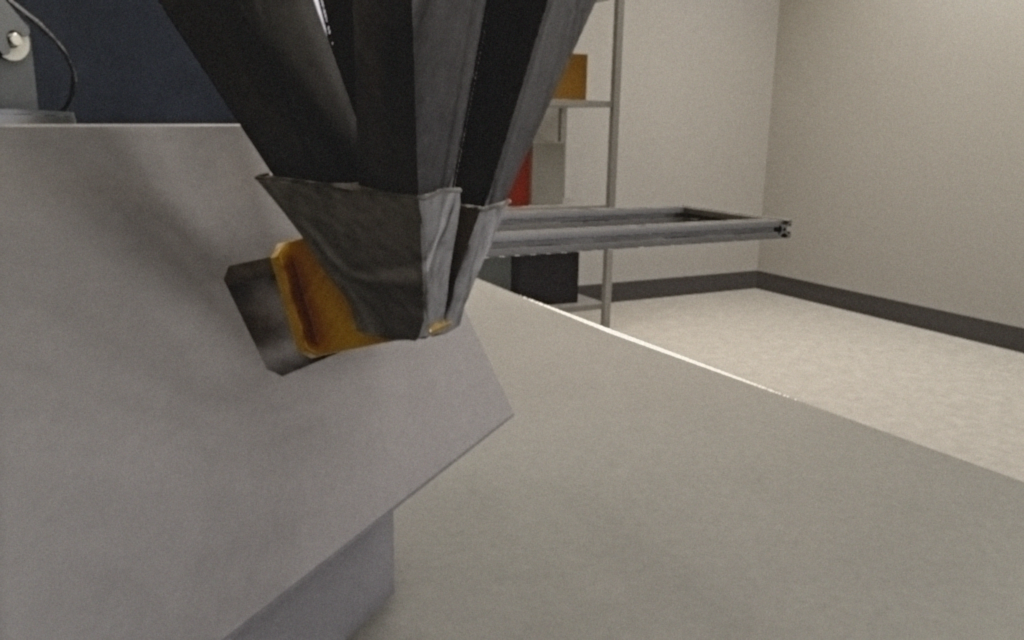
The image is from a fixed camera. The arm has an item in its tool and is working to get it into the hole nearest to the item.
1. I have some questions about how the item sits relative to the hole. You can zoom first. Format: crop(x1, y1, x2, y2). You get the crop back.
crop(120, 120, 480, 480)
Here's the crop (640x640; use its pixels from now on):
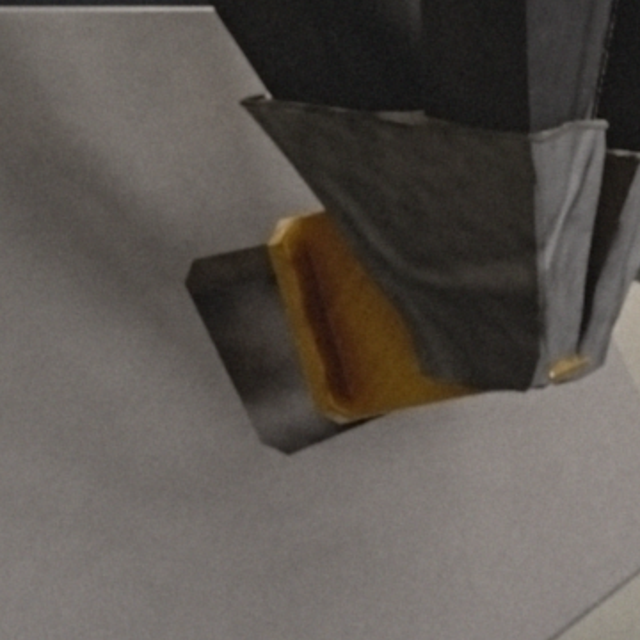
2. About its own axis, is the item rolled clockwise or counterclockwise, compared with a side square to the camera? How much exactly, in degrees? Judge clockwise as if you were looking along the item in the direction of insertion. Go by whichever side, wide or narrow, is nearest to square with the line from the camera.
counterclockwise, 2.0°
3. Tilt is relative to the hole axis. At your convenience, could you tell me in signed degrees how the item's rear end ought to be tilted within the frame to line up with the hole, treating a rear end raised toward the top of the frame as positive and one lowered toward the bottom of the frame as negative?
+11.7°
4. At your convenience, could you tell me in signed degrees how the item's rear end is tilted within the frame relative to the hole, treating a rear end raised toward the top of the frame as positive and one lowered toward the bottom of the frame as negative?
-11.7°
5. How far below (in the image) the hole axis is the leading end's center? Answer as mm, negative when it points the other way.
0.1
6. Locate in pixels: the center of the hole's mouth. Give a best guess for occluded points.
(343, 325)
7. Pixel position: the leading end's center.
(406, 293)
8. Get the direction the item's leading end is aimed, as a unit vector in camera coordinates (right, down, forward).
[-0.87, 0.17, 0.47]
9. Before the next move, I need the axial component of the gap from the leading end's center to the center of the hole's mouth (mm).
8.1 mm
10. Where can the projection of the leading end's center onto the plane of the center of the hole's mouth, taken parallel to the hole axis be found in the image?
(344, 326)
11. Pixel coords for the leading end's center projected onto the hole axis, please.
(405, 291)
